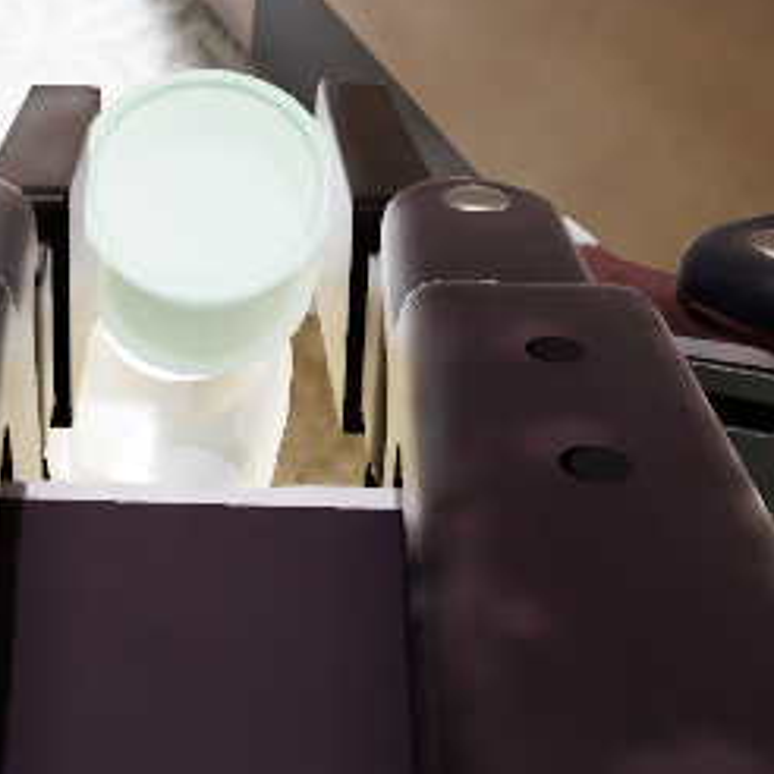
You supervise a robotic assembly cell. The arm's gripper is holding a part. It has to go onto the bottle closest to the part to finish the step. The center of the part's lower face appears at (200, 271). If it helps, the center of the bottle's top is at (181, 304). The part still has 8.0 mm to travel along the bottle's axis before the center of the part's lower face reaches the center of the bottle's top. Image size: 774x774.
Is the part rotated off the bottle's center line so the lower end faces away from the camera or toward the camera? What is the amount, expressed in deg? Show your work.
If it were straight, the part would be seen about 28° from end-on
It's seen about 24° from end-on
Its tail end leans 28 - 24 = 4° toward the camera, so its lower end points away from the camera
Final answer: away, 4°

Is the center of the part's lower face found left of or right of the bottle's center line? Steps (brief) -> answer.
Lower end at (200, 271), bottle at (181, 304)
Gap along the axis ≈ 8.0 mm
Pushed straight on, it lands at (199, 303)
Its miss has a component of 17.3 px right
Scale that way ≈ 8.79 px/mm
Offset = 17.3 / 8.79 = 2.0 mm
Final answer: right

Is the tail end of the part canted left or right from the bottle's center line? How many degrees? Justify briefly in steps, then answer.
Lower end at (200, 271)
20 mm back along its center line: (204, 182)
If it were straight, that would be at (205, 170)
The difference has a component of 0.4 px left
At about 10.8 px/mm, that's 0.4 / 10.8 = 0.0 mm
Its tail end leans asin(0.0 / 20) = 0° that way
Final answer: 0°
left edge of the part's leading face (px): (88, 267)
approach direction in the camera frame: [0.04, 0.45, 0.89]
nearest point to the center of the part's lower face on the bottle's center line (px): (182, 272)
